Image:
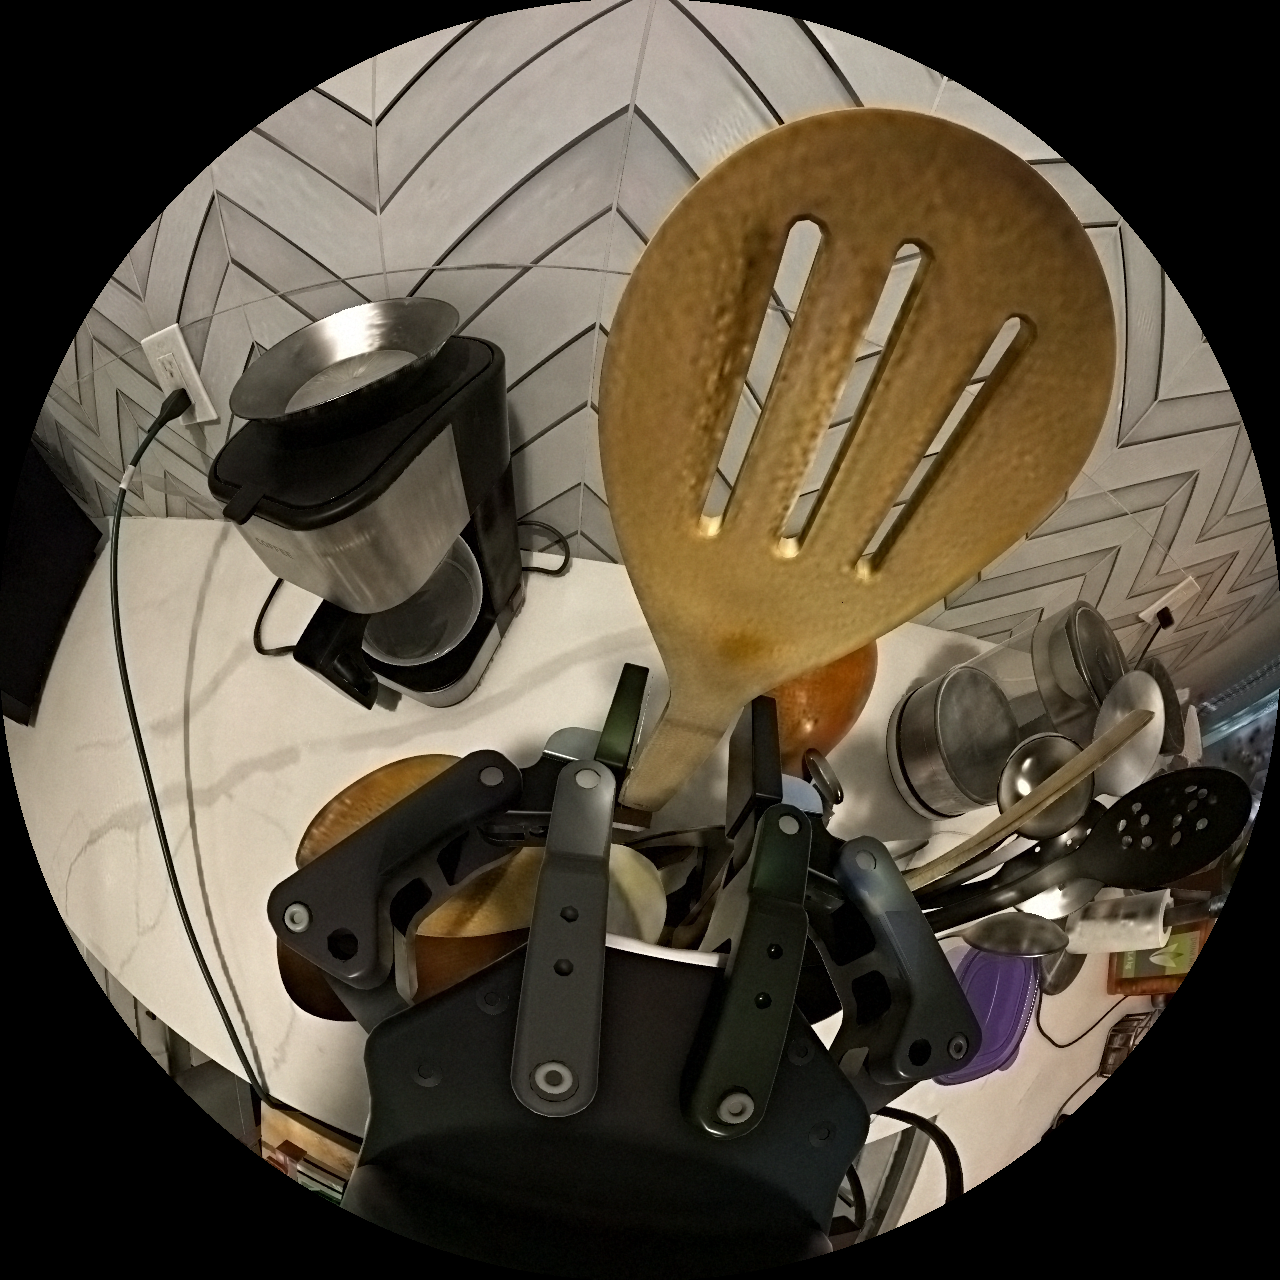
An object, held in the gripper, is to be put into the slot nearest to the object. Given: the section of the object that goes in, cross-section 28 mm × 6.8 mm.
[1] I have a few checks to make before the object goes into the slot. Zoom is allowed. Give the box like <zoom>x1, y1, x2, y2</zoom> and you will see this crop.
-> <zoom>570, 730, 710, 870</zoom>
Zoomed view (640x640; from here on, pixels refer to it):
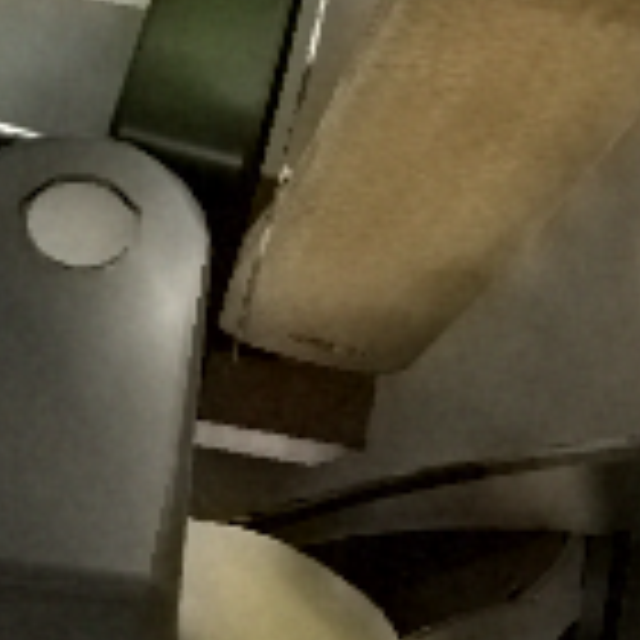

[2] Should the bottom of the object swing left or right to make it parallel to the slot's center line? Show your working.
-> Bottom at (305, 341)
50 mm back along its center line: (345, 275)
If it were straight, that would be at (366, 298)
The difference has a component of 20.7 px left
At about 8.38 px/mm, that's 20.7 / 8.38 = 2.5 mm
Its top leans asin(2.5 / 50) = 3° that way, so its bottom points right
Answer: left

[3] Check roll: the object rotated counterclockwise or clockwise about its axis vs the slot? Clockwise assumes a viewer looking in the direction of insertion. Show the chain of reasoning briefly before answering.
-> Across its bottom, its midline runs from (255, 328) to (355, 353)
Matched to the slot, that would run from (254, 332) to (356, 349)
So it's rolled about 5° clockwise
Answer: clockwise

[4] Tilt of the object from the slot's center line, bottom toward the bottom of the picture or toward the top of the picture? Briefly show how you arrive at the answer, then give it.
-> Bottom at (305, 341)
50 mm back along its center line: (345, 275)
If it were straight, that would be at (366, 298)
The difference has a component of 22.8 px toward the top of the picture
At about 8.26 px/mm, that's 22.8 / 8.26 = 2.8 mm
Its top leans asin(2.8 / 50) = 3° that way, so its bottom points toward the bottom of the picture
Answer: down

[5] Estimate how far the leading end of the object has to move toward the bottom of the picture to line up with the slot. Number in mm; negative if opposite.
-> -6.6

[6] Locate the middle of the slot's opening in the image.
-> (211, 315)

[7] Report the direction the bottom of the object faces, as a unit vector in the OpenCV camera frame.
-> [-0.10, 0.50, 0.86]

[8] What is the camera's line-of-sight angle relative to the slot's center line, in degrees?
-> 9

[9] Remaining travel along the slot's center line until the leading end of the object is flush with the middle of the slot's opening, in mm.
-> Unclear from nearly end-on: about 1 to 34 mm. A side view would help.

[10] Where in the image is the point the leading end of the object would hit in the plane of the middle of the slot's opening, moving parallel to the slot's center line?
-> (279, 359)
